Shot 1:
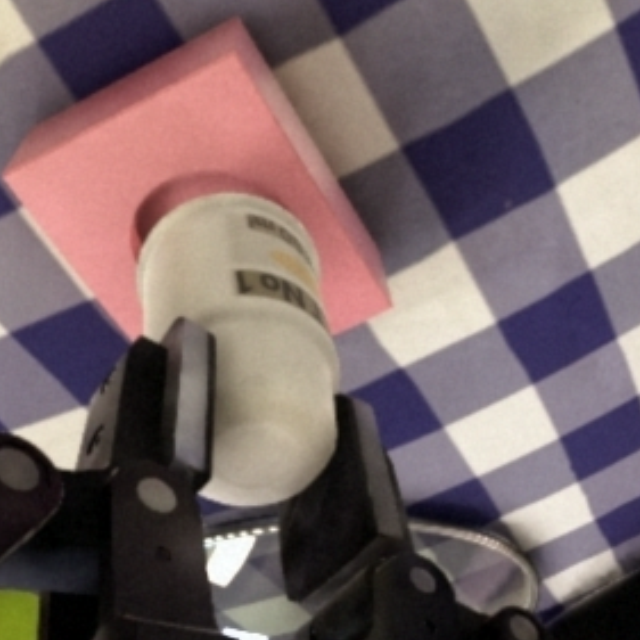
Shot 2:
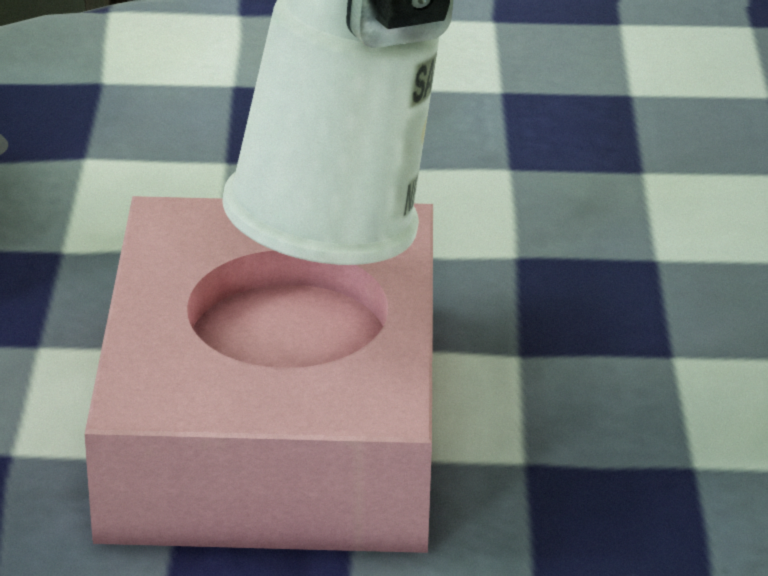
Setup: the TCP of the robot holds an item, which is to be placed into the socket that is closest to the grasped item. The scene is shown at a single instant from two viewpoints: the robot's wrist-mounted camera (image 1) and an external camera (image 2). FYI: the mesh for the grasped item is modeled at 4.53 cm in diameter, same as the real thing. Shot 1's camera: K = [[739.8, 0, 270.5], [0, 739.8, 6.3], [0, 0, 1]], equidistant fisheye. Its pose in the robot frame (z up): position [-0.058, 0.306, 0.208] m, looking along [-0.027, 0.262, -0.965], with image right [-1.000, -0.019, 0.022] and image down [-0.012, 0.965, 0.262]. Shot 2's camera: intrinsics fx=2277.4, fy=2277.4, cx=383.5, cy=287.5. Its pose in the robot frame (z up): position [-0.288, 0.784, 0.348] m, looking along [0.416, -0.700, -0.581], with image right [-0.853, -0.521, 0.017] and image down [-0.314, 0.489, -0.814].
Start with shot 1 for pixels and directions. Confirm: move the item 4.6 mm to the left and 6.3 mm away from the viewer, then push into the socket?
No. Swing the item's rear end 4° to the left and 11° away from the viewer, pivoting on its leading end. Then make that move, and guide it straight in.
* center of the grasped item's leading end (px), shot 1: [228, 276]
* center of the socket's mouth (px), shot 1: [213, 243]
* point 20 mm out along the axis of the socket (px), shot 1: [209, 285]
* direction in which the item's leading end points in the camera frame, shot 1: [-0.11, -0.09, 0.99]
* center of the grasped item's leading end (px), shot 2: [319, 216]
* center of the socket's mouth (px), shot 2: [287, 306]
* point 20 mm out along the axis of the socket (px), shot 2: [287, 236]
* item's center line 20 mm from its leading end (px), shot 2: [334, 139]
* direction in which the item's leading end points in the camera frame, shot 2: [-0.18, 0.86, 0.48]
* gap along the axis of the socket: 23.9 mm
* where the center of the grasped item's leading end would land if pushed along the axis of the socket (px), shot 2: [319, 300]
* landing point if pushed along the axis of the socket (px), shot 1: [230, 225]
